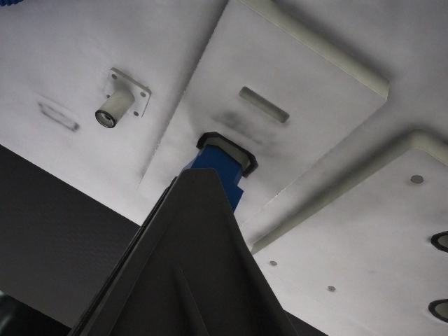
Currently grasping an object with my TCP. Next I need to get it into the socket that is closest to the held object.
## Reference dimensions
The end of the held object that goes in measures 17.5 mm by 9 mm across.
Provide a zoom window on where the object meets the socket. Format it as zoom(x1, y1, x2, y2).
zoom(180, 100, 280, 200)
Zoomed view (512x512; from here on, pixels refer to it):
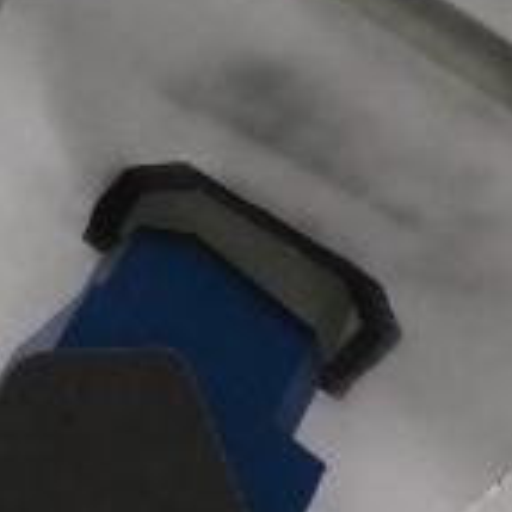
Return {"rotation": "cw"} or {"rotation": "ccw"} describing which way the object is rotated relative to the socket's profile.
{"rotation": "cw"}
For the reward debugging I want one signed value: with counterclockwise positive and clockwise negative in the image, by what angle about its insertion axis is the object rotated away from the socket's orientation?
-10°
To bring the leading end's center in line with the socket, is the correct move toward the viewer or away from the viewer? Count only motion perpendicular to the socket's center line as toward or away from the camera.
toward
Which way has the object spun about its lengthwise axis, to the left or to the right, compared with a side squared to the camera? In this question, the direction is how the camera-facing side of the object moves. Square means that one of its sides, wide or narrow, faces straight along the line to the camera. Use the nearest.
right
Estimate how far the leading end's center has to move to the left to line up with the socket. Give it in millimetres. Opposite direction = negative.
-0.2
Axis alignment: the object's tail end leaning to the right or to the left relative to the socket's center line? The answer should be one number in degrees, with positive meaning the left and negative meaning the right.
1
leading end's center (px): (222,308)
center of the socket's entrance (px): (245,272)
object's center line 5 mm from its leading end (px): (196,355)
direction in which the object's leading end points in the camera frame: [0.37, -0.69, 0.62]
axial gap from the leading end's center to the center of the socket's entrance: 1.8 mm
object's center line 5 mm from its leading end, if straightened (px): (197,356)
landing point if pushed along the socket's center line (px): (231,290)
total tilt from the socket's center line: 1°
